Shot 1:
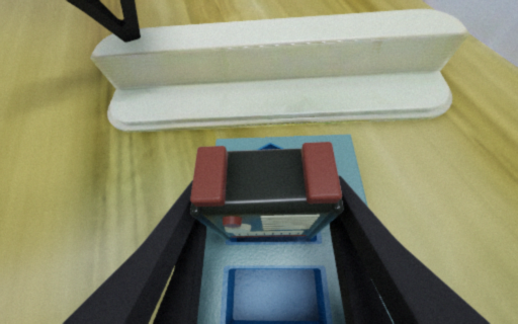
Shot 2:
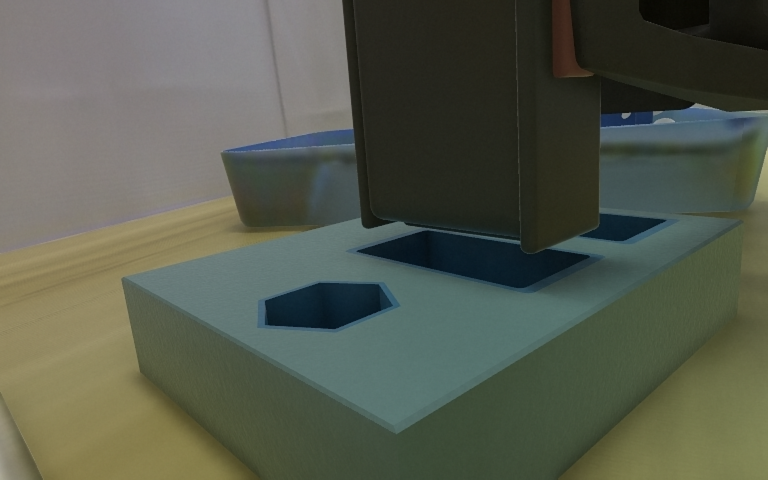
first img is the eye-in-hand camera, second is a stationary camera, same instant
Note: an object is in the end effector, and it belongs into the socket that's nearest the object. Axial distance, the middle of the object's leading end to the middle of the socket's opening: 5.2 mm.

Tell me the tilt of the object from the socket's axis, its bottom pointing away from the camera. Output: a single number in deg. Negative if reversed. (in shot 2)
-1

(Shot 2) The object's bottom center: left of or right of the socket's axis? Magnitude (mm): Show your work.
Bottom at [471, 233], socket at [464, 253]
Gap along the axis ≈ 5.2 mm
Pushed straight in, it lands at [472, 255]
Its miss has a component of 8.2 px right
Scale that way ≈ 4.35 px/mm
Offset = 8.2 / 4.35 = 1.9 mm
Answer: right, 1.9 mm

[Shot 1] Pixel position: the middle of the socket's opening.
[272, 218]

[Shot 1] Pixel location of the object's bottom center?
[267, 216]

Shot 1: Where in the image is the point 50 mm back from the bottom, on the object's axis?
[265, 185]

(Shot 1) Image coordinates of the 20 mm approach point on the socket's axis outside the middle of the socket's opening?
[272, 209]

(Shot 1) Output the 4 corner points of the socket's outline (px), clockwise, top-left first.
[232, 198], [311, 196], [317, 241], [230, 242]

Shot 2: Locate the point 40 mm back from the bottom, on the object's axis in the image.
[463, 49]

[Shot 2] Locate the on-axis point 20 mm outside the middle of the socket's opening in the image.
[460, 168]

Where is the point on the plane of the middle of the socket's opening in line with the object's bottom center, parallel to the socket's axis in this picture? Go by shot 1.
[268, 218]
